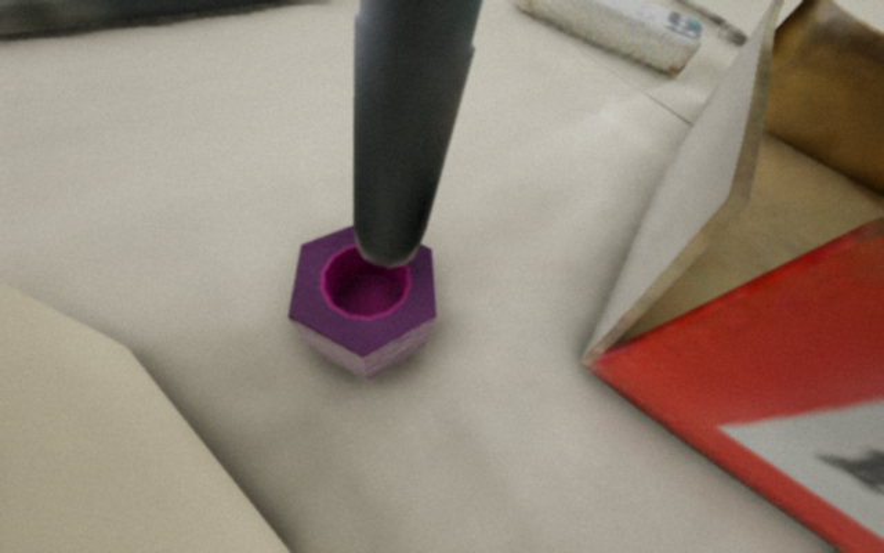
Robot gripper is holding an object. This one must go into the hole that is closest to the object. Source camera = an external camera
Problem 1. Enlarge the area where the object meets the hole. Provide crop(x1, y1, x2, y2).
crop(100, 0, 590, 490)
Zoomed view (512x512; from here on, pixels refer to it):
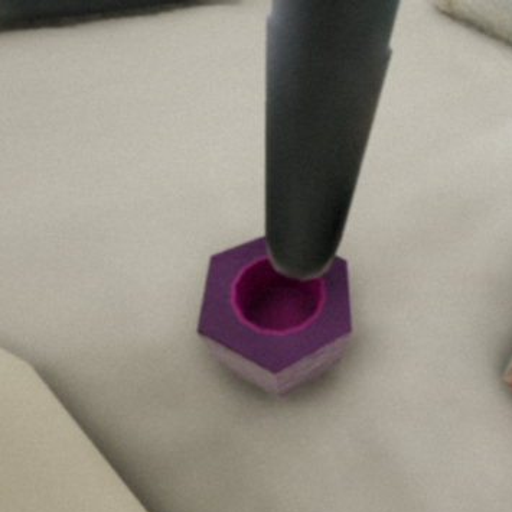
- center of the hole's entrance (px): (279,291)
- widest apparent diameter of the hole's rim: 87 px
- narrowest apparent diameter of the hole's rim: 73 px
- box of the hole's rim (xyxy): [235, 256, 321, 330]
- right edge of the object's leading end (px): (331,259)
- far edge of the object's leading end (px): (298,234)
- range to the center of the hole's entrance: 8.4 cm
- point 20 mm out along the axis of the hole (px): (274,242)
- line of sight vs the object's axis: 41°
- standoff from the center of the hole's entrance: 12 mm
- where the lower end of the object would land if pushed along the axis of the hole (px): (299,284)
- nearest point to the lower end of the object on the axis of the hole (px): (276,264)
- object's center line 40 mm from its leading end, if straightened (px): (303,67)

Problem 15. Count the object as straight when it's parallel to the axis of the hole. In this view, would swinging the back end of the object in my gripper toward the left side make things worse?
No

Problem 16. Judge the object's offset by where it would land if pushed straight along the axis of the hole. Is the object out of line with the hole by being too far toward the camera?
No

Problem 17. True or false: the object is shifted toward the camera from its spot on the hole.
False

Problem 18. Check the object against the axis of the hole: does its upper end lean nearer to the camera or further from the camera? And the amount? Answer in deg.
further, 6°

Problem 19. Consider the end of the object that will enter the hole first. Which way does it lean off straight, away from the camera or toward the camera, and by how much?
Toward the camera, 6°
